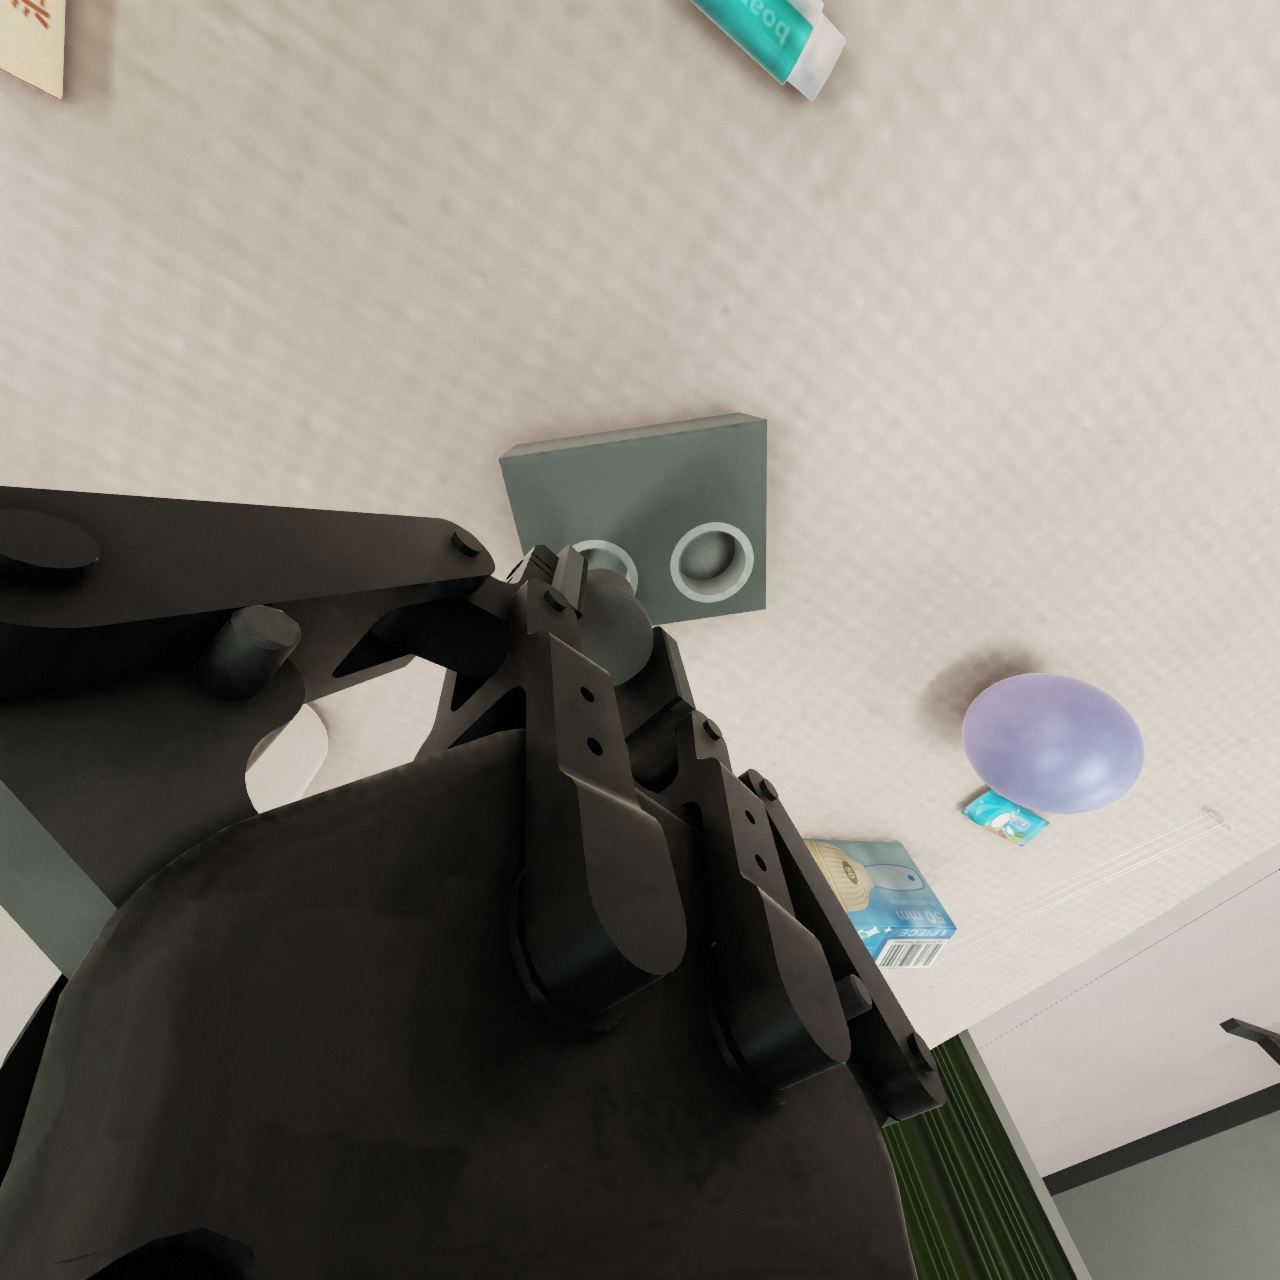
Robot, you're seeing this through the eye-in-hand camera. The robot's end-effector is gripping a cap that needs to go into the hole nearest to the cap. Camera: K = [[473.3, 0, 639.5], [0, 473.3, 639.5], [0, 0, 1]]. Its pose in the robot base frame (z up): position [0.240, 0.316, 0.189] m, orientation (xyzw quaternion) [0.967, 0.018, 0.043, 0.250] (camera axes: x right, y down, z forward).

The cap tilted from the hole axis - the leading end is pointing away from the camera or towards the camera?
Towards

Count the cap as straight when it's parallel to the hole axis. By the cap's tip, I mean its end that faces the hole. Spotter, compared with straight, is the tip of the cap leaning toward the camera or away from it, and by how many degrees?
Toward the camera, 2°

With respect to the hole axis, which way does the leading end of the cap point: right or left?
Right

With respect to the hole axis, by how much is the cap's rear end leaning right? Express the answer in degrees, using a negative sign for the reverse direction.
-3

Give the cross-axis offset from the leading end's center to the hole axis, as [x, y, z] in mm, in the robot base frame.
[-1.8, -1.6, 0.0]

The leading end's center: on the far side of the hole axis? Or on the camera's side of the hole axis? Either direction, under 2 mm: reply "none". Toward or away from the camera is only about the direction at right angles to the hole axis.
none
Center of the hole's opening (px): [595, 581]
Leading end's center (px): [601, 597]
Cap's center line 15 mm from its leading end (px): [598, 621]
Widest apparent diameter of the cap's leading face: 68 px
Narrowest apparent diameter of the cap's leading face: 60 px
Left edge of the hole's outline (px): [561, 580]
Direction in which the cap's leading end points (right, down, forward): [-0.02, -0.52, 0.85]
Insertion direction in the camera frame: [-0.07, -0.48, 0.87]
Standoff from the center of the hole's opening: 18.0 mm
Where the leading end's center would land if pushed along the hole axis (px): [601, 576]
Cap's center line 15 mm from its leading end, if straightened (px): [601, 619]
